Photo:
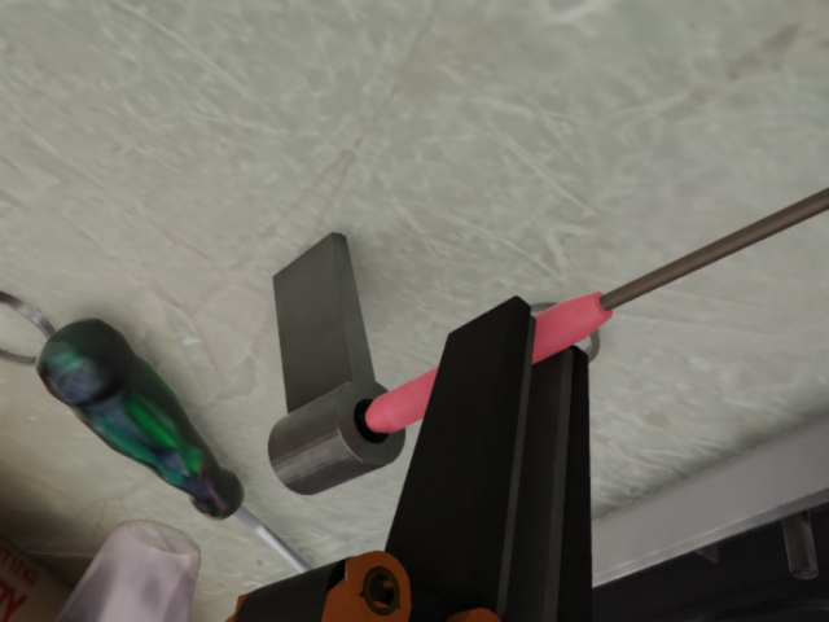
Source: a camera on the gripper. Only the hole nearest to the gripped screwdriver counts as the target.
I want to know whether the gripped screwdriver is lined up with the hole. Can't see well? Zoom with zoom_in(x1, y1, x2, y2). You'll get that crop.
zoom_in(280, 340, 450, 510)
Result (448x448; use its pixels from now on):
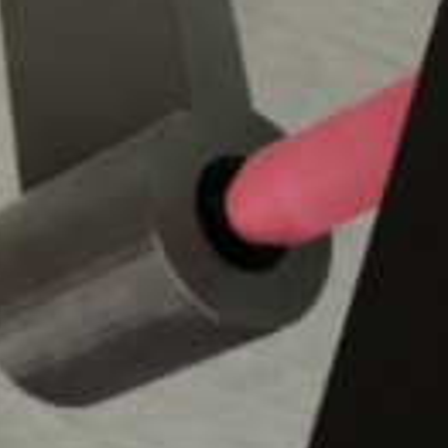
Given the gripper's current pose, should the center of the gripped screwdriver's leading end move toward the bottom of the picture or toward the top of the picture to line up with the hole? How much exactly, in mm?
0.1 mm up
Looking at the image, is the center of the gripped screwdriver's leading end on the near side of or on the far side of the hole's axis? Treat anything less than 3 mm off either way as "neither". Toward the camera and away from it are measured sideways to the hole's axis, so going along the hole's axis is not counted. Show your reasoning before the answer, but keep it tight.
Leading end at x=252, y=210, hole at x=244, y=213
Gap along the axis ≈ 5.9 mm
Pushed straight in, it lands at x=214, y=228
Its miss has a component of 33.9 px to the near side
Scale that way ≈ 7.14 px/mm
Offset = 33.9 / 7.14 = 4.7 mm
Final answer: Near side
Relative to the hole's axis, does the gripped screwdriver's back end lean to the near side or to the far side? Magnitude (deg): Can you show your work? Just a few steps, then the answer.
If it were straight, the gripped screwdriver would be seen about 45° from end-on
It's seen about 45° from end-on
Its back end leans 45 - 45 = 0°
Final answer: 0°
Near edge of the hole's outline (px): x=202, y=233
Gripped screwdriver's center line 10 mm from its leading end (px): x=320, y=178
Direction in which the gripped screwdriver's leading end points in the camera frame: [-0.68, 0.40, 0.62]
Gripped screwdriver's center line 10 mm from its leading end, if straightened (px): x=319, y=179
